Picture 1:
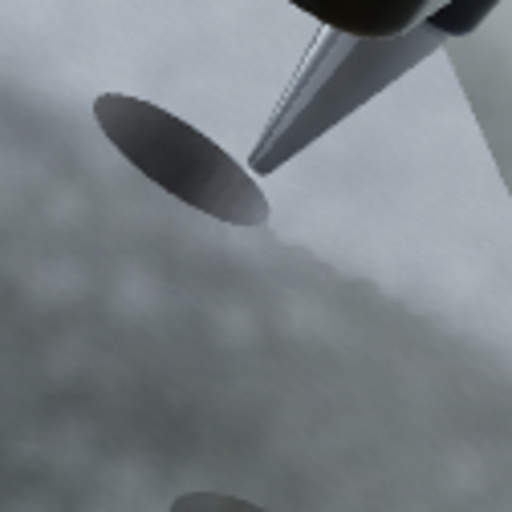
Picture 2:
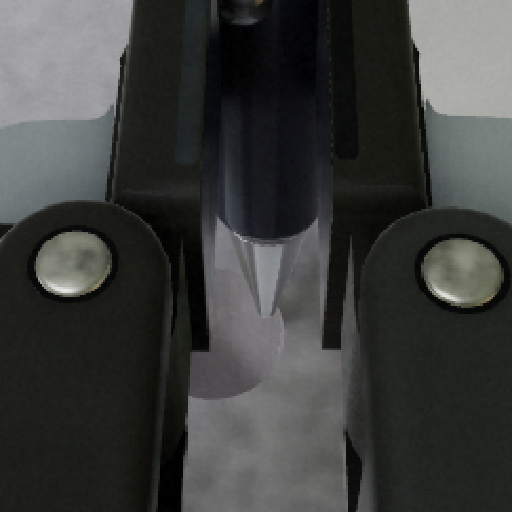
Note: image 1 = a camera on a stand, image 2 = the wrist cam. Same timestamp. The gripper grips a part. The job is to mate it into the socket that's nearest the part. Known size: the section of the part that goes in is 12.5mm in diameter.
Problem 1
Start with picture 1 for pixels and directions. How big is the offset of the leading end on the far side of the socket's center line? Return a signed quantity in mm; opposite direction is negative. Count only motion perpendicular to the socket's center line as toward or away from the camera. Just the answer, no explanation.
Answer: -4.0

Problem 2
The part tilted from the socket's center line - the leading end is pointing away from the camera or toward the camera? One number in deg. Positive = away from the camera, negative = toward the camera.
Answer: -6

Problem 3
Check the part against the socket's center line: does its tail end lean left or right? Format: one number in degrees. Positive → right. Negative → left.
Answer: 5
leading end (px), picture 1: [254, 171]
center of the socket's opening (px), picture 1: [182, 159]
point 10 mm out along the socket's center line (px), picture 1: [247, 68]
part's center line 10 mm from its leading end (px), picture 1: [331, 82]
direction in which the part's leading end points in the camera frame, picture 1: [-0.63, 0.73, 0.27]
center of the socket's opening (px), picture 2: [211, 331]
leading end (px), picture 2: [266, 312]
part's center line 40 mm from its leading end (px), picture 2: [268, 65]
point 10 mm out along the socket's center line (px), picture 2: [208, 290]
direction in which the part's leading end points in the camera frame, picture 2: [0.06, 0.73, 0.69]
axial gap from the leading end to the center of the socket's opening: 4.2 mm
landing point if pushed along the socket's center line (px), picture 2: [266, 329]
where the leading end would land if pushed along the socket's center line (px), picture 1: [226, 209]
